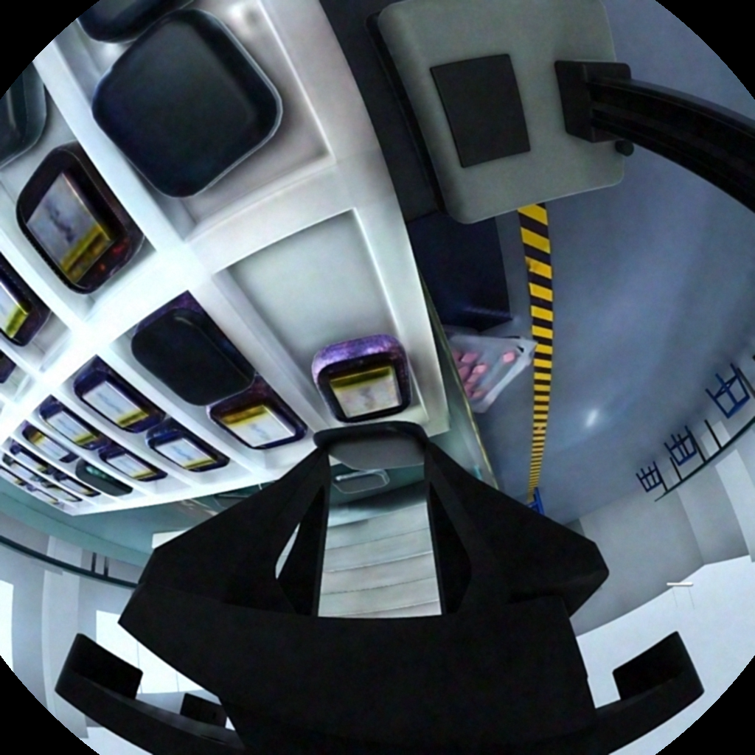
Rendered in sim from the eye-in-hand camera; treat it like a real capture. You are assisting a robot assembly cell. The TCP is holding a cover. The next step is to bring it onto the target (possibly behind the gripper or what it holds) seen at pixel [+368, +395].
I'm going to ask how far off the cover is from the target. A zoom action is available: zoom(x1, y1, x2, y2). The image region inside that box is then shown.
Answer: zoom(270, 280, 470, 480)
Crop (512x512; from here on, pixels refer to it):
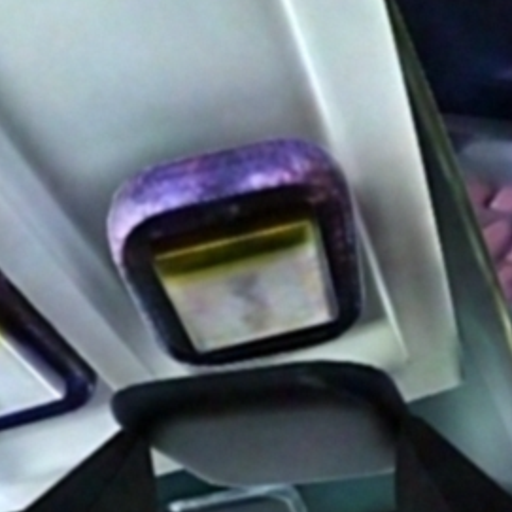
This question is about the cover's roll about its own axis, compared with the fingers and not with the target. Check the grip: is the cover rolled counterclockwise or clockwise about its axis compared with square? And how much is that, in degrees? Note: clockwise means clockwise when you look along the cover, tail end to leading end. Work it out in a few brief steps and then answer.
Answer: Across its leading end, its midline runs from (156, 439) to (409, 408)
Square in the fingers, that would run from (145, 428) to (410, 420)
So it's rolled about 16° counterclockwise
Final answer: 16° counterclockwise
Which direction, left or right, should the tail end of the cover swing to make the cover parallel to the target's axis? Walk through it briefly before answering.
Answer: Leading end at (277, 426)
10 mm back along its center line: (279, 492)
If it were straight, that would be at (288, 488)
The difference has a component of 10.2 px left
At about 7.17 px/mm, that's 10.2 / 7.17 = 1.4 mm
Its tail end leans asin(1.4 / 10) = 8° that way, so its leading end points right
Final answer: Right
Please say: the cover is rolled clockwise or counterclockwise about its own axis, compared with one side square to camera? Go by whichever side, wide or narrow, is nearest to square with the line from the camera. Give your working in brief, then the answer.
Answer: Across its leading end, its midline runs from (156, 439) to (409, 408)
Square to the camera, that would run from (145, 427) to (410, 421)
So it's rolled about 17° counterclockwise
Final answer: Counterclockwise
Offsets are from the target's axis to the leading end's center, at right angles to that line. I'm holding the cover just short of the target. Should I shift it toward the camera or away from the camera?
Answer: I should shift it away from the camera.
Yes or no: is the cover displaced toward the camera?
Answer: Yes
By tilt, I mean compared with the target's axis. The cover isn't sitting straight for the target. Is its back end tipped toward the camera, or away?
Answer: Away
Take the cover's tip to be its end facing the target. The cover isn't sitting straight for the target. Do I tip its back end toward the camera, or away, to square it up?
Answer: Toward
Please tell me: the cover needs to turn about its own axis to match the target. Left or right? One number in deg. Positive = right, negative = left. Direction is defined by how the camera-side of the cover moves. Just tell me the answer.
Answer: 8
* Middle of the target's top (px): (251, 294)
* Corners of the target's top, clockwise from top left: (147, 260), (316, 218), (341, 323), (197, 357)
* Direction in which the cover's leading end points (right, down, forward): [-0.02, -0.86, 0.50]
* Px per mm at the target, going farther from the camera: 3.6
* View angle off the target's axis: 53°
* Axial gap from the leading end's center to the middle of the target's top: 26.8 mm
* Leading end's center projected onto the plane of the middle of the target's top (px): (252, 281)
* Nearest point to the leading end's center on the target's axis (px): (276, 436)
